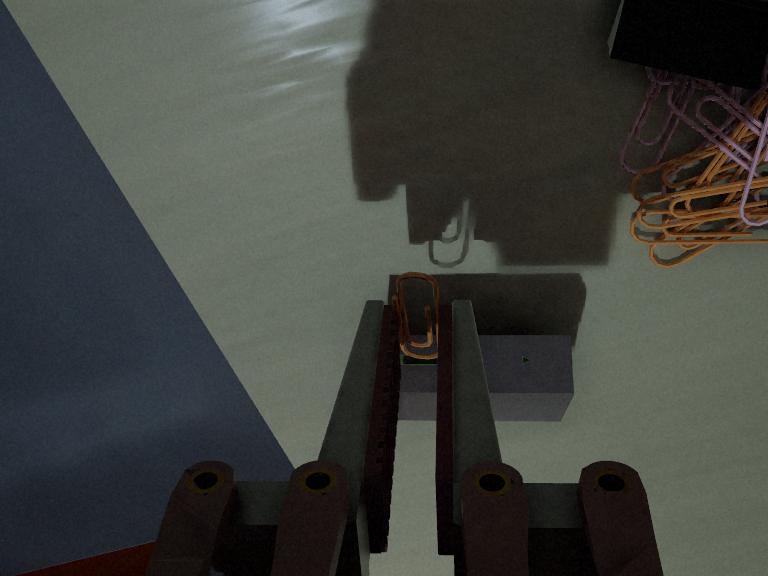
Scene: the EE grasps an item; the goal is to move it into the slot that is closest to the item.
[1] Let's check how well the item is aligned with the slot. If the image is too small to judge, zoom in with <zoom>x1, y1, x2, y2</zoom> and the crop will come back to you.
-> <zoom>370, 290, 480, 400</zoom>
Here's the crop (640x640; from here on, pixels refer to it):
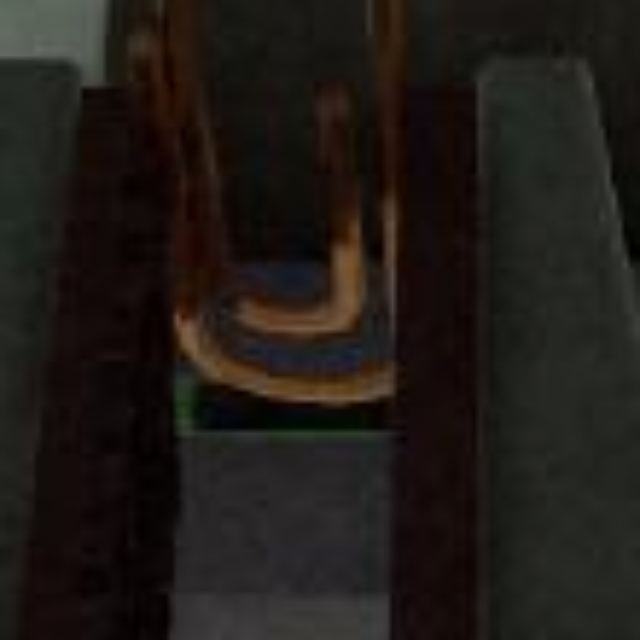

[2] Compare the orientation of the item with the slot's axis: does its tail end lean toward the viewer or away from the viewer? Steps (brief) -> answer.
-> If it were straight, the item would be seen about 17° from end-on
It's seen about 21° from end-on
Its tail end leans 21 - 17 = 4° away from the viewer, so its leading end points toward the viewer
Answer: Away

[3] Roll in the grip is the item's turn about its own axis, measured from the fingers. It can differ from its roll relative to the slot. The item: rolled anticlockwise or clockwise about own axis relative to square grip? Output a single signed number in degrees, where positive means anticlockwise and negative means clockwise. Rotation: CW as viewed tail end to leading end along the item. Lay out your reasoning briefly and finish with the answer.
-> Across its leading end, its midline runs from x=222, y=383 to x=388, y=399
Square in the fingers, that would run from x=222, y=392 to x=389, y=390
So it's rolled about 7° clockwise
Answer: -7

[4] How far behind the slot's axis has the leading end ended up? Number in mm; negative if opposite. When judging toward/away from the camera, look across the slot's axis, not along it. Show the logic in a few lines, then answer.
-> Leading end at x=305, y=391, slot at x=318, y=406
Gap along the axis ≈ 5.2 mm
Pushed straight in, it lands at x=310, y=425
Its miss has a component of 17.9 px toward the viewer
Scale that way ≈ 21.75 px/mm
Offset = 17.9 / 21.75 = 0.8 mm
Answer: -0.8

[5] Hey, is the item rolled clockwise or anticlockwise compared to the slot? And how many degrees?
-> Clockwise, 6°

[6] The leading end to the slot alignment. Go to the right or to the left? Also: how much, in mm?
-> Right, 0.5 mm

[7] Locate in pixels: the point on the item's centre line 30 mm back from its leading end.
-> x=271, y=106

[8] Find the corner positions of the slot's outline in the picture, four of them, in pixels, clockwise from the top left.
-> x=187, y=381, x=450, y=381, x=450, y=432, x=186, y=431

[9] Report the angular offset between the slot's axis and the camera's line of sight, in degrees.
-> 17°

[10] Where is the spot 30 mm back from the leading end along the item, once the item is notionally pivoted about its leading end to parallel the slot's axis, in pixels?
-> x=276, y=161

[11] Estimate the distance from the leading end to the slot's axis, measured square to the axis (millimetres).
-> 1.0 mm
